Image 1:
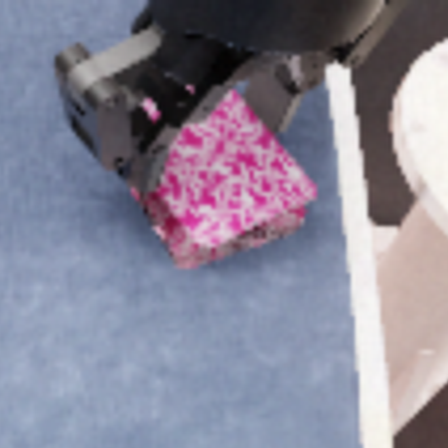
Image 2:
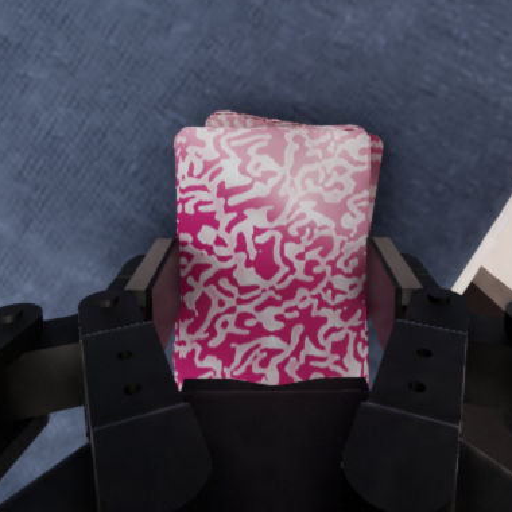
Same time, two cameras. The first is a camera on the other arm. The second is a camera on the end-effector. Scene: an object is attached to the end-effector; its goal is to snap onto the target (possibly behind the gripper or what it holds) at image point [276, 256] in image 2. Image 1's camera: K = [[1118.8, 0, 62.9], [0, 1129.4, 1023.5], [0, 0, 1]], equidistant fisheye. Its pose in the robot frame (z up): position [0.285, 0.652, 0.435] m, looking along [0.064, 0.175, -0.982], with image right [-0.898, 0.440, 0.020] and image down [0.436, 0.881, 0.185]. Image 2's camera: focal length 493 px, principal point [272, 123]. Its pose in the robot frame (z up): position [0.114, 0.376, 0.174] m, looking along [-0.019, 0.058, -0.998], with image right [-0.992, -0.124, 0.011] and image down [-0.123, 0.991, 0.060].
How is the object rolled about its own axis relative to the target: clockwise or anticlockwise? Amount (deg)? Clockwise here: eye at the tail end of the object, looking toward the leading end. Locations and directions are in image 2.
anticlockwise, 10 degrees
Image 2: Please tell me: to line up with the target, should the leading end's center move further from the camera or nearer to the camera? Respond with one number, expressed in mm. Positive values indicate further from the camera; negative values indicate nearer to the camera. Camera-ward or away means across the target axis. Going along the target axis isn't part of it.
-0.5
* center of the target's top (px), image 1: [199, 153]
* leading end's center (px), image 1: [201, 147]
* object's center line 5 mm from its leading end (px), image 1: [202, 141]
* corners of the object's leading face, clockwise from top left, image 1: [79, 106], [193, 53], [322, 195], [207, 252]
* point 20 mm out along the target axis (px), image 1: [205, 128]
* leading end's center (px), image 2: [275, 265]
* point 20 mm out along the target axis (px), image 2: [278, 279]
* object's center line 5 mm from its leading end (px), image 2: [276, 270]
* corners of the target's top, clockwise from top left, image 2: [206, 111], [386, 137], [344, 397], [169, 373]
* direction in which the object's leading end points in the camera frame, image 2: [-0.01, -0.06, 1.00]
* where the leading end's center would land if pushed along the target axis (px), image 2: [275, 258]
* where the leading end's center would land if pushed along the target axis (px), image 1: [199, 154]
